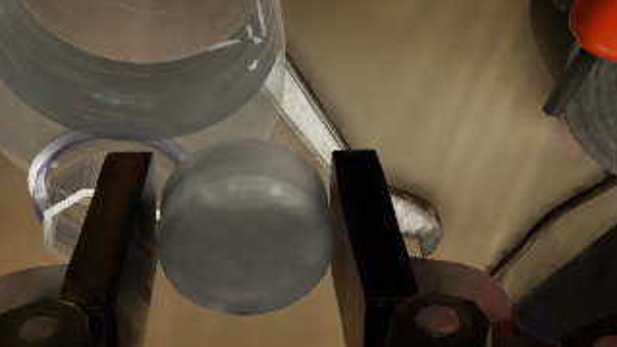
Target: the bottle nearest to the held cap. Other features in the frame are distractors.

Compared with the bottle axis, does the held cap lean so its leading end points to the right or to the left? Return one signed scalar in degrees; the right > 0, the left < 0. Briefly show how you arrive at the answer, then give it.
Leading end at (244, 208)
10 mm back along its center line: (244, 251)
If it were straight, that would be at (245, 257)
The difference has a component of 1.8 px to the left
At about 6.76 px/mm, that's 1.8 / 6.76 = 0.3 mm
Its back end leans asin(0.3 / 10) = 2° that way, so its leading end points to the right
Answer: 2
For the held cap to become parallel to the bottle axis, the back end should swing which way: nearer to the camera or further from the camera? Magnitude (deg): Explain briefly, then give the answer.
If it were straight, the held cap would be seen about 46° from end-on
It's seen about 39° from end-on
Its back end leans 46 - 39 = 7° nearer to the camera, so its leading end points further from the camera
Answer: 7° further
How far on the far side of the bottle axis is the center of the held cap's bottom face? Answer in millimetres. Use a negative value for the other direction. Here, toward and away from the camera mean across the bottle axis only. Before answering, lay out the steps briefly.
Leading end at (244, 208), bottle at (106, 235)
Gap along the axis ≈ 3.4 mm
Pushed straight on, it lands at (244, 192)
Its miss has a component of 48.0 px nearer to the camera
Scale that way ≈ 4.32 px/mm
Offset = 48.0 / 4.32 = 11.1 mm
Answer: -11.1
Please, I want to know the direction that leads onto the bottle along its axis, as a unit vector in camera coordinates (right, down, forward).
[-0.05, -0.63, 0.78]
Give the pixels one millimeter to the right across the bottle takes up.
6.2
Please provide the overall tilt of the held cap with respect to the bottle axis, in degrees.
7
